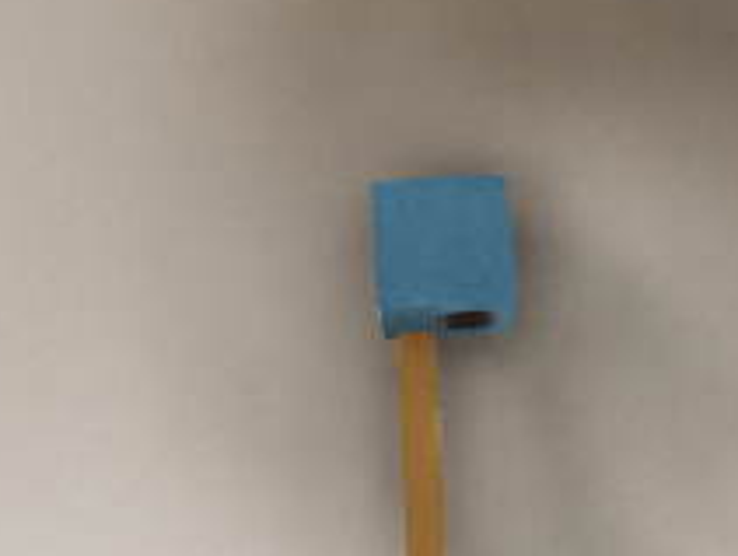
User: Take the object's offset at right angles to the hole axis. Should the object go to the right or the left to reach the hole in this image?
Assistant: The right
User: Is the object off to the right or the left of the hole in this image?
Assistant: The left
